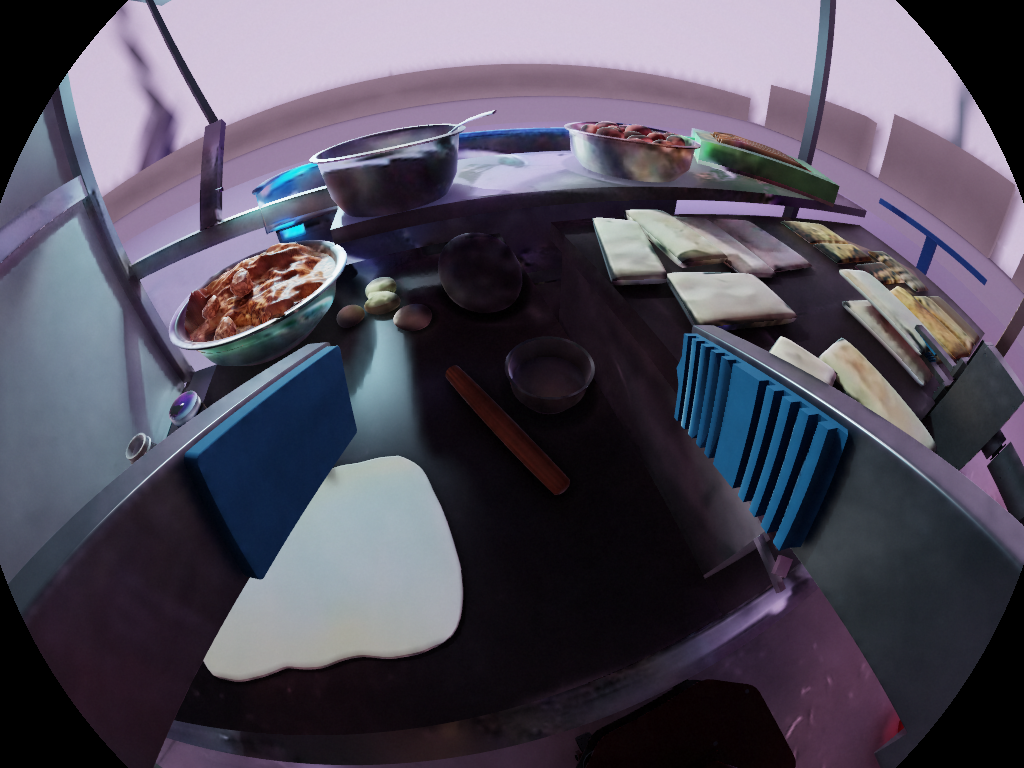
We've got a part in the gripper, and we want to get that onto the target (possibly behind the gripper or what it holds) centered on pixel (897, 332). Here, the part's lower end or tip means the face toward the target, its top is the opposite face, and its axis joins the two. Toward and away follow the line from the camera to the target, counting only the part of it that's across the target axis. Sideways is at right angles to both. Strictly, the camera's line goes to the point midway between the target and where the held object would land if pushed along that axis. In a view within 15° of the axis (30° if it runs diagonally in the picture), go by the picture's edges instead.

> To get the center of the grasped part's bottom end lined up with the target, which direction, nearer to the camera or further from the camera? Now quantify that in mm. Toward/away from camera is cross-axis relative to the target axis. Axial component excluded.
Unclear from this view: somewhere between 4.0 mm nearer and 16.0 mm further. A closer look or another angle would help.
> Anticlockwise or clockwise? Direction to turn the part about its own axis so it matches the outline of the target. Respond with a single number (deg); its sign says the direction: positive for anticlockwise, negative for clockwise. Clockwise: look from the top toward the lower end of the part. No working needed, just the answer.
6
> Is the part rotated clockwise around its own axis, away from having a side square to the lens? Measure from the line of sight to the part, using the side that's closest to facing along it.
Yes
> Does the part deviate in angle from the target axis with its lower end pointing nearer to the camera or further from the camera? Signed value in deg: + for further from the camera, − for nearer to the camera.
-1
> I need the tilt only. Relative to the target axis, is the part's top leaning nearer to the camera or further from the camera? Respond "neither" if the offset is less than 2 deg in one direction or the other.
neither
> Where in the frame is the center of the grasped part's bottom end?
(889, 311)
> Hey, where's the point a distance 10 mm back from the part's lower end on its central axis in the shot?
(892, 305)
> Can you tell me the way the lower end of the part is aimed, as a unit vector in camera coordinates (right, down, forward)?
[0.01, 0.68, 0.73]
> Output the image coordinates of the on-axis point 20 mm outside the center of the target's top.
(903, 321)
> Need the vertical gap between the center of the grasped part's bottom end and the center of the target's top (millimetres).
22.8 mm
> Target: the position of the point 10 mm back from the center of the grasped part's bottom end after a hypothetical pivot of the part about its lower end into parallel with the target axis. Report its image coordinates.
(892, 305)
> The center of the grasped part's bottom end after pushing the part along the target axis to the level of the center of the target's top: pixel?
(882, 323)
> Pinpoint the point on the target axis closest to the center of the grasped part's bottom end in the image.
(904, 320)
